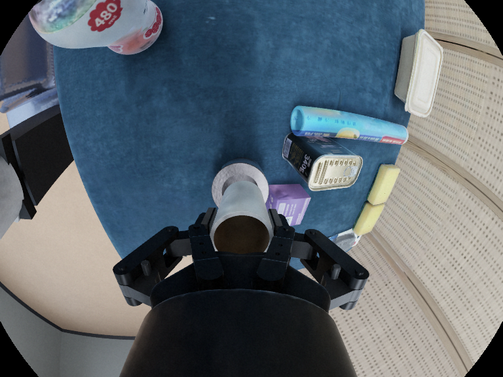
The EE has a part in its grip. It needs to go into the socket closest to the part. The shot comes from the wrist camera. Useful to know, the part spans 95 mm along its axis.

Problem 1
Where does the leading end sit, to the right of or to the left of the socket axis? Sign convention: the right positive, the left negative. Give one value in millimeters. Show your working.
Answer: Leading end at (242, 199), socket at (240, 191)
Gap along the axis ≈ 37.7 mm
Pushed straight in, it lands at (243, 190)
Its miss has a component of 2.9 px to the right
Scale that way ≈ 0.73 px/mm
Offset = 2.9 / 0.73 = 4.0 mm
Final answer: +4.0
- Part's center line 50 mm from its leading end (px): (242, 215)
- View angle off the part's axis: 18 degrees
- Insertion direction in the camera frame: [-0.03, -0.27, 0.96]
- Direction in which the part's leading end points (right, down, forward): [-0.03, -0.26, 0.97]
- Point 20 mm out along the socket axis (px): (239, 195)
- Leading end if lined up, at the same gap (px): (239, 200)
